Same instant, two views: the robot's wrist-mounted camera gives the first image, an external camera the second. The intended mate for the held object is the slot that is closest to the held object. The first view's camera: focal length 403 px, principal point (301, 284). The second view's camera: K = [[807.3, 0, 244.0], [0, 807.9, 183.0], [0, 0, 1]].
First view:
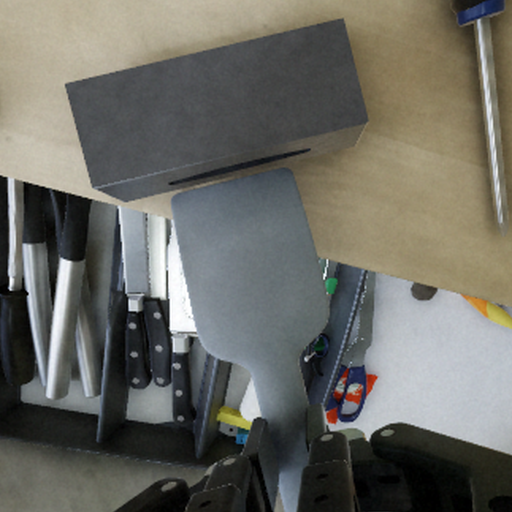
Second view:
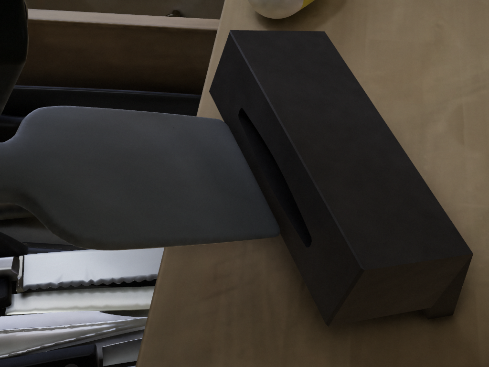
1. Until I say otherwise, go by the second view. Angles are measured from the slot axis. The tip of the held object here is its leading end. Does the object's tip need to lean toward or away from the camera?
It needs to lean toward the camera.
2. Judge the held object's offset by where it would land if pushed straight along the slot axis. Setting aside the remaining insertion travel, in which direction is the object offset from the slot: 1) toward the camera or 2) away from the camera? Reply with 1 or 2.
2
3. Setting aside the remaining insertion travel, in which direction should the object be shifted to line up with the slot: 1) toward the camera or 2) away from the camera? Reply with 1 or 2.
1
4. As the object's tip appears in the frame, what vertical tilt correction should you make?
Tip tilted up
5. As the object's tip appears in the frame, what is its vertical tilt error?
Tip tilted down
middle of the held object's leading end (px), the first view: (229, 180)
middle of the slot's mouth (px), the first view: (239, 166)
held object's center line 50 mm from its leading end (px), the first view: (257, 291)
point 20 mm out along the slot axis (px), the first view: (251, 213)
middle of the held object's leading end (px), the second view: (252, 174)
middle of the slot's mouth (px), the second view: (272, 173)
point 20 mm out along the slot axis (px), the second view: (217, 177)
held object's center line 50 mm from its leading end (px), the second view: (113, 174)
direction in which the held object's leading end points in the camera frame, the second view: [0.85, -0.01, 0.53]
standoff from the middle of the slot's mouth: 0.003 m
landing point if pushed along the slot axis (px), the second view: (259, 173)
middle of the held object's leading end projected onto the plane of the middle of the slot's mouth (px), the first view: (228, 174)
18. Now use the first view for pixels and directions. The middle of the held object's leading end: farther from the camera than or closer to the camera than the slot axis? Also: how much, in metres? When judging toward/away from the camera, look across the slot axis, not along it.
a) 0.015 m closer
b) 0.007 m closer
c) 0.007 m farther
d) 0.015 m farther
c
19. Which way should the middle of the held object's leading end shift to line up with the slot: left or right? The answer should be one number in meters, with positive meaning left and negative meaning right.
-0.006
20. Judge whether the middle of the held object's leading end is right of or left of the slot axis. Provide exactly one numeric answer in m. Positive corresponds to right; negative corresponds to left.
-0.006
